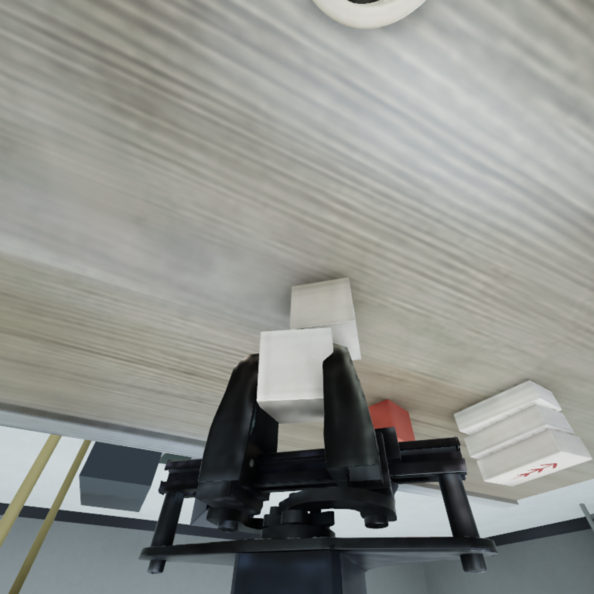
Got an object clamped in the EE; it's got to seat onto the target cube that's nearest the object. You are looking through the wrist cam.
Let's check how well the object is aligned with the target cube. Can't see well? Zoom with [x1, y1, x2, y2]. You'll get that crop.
[180, 230, 420, 470]
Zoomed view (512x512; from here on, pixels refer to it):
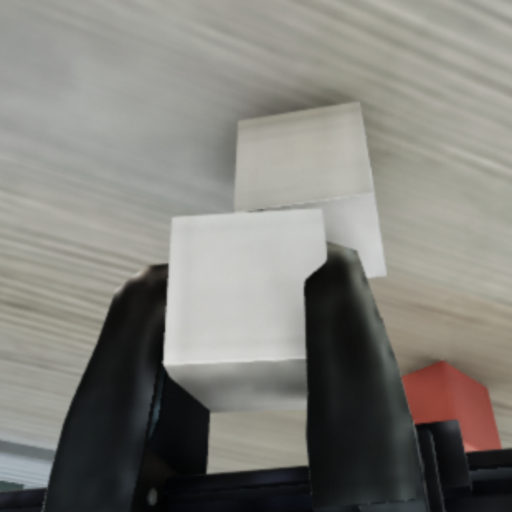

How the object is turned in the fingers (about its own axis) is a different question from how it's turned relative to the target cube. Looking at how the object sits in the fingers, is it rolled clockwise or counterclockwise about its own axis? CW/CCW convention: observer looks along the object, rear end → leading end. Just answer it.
Clockwise

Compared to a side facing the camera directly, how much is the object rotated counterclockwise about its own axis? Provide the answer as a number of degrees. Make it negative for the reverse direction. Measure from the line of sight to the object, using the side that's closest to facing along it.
4

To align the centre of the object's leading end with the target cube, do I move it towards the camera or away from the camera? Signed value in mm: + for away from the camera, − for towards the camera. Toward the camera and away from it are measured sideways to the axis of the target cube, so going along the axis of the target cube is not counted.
5.8

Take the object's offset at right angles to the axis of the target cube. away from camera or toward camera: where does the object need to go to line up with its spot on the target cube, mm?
away from camera, 5.8 mm

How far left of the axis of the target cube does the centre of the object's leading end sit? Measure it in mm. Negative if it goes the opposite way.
12.7

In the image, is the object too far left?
Yes

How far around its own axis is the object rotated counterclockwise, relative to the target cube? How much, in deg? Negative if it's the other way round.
-8

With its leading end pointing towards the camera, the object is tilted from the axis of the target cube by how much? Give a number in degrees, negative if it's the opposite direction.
9

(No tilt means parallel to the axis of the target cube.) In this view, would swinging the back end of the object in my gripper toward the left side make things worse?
No

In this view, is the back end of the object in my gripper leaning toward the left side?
No
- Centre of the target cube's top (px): x=313, y=246
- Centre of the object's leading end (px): x=252, y=247
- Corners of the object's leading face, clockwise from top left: x=171, y=215, x=322, y=206, x=322, y=274, x=194, y=281
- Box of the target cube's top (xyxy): [232, 193, 387, 291]
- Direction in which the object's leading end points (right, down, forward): [-0.02, -0.80, 0.60]
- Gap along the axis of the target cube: 4.5 mm
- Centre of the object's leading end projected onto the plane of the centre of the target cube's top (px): x=253, y=230
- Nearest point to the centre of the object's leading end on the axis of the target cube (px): x=314, y=263
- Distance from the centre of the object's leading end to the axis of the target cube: 14.0 mm
